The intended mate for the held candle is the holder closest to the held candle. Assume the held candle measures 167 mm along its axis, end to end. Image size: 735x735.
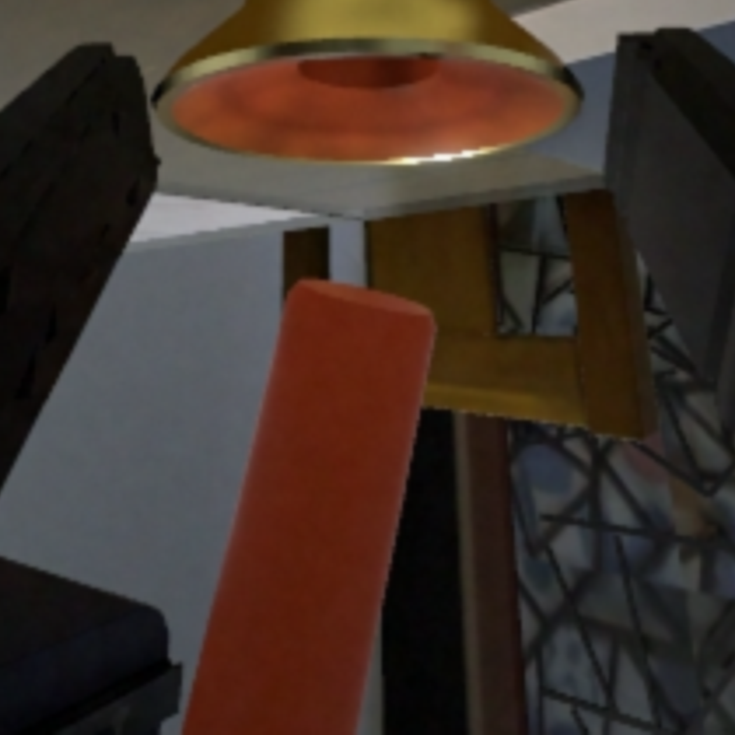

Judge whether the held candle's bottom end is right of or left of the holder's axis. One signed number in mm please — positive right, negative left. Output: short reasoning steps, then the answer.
Leading end at [364, 295], holder at [370, 123]
Gap along the axis ≈ 13.5 mm
Pushed straight in, it lands at [363, 123]
Its miss has a component of 6.4 px left
Scale that way ≈ 11.92 px/mm
Offset = 6.4 / 11.92 = 0.5 mm
So: -0.5
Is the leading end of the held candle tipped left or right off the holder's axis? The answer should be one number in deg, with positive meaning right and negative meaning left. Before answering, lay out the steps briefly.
Leading end at [364, 295]
20 mm back along its center line: [299, 591]
If it were straight, that would be at [367, 618]
The difference has a component of 69.3 px left
At about 14.74 px/mm, that's 69.3 / 14.74 = 4.7 mm
Its back end leans asin(4.7 / 20) = 14° that way, so its leading end points right
So: +14
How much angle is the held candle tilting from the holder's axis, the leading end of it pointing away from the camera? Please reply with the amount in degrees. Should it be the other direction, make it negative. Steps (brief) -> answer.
If it were straight, the held candle would be seen about 88° from end-on
It's seen about 97° from end-on
Its back end leans 97 - 88 = 9° away from the camera, so its leading end points towards the camera
So: -9
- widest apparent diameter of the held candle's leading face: 152 px
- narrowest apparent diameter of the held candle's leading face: 19 px
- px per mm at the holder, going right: 11.9
